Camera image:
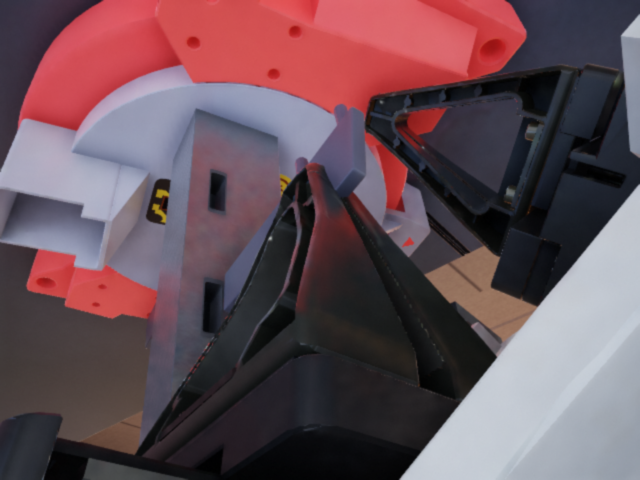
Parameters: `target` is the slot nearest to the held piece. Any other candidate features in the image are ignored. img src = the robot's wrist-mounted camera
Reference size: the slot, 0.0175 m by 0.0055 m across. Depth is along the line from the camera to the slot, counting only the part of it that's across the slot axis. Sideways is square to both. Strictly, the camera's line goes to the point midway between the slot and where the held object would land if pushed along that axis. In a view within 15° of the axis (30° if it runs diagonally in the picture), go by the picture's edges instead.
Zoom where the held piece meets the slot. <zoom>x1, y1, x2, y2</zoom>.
<zoom>170, 260, 280, 370</zoom>
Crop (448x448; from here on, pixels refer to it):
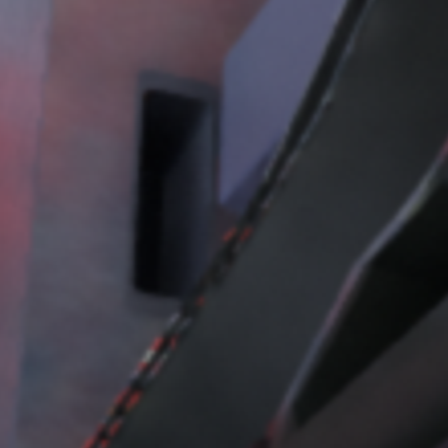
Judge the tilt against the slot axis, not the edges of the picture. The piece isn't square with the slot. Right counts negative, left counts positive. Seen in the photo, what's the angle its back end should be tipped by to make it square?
2.5°
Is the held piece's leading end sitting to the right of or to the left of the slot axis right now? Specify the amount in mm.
right, 1.9 mm
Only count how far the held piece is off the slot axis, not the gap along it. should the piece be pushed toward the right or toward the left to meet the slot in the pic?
toward the left
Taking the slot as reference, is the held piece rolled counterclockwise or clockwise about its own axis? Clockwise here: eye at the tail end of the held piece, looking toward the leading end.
clockwise
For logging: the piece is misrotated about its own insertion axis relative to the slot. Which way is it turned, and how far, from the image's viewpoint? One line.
clockwise 4.3 degrees
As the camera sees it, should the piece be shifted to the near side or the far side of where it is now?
the near side
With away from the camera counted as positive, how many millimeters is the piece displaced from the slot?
3.5 mm
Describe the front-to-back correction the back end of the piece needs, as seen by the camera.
Leaning toward the camera
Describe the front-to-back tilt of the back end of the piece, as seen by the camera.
Leaning away from the camera
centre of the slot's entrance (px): (174, 192)
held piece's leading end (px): (241, 142)
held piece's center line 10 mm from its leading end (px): (309, 56)
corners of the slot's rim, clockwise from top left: (143, 86), (212, 101), (206, 304), (132, 290)
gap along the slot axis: 4.8 mm
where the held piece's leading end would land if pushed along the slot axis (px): (218, 175)
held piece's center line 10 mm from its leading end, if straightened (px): (294, 67)
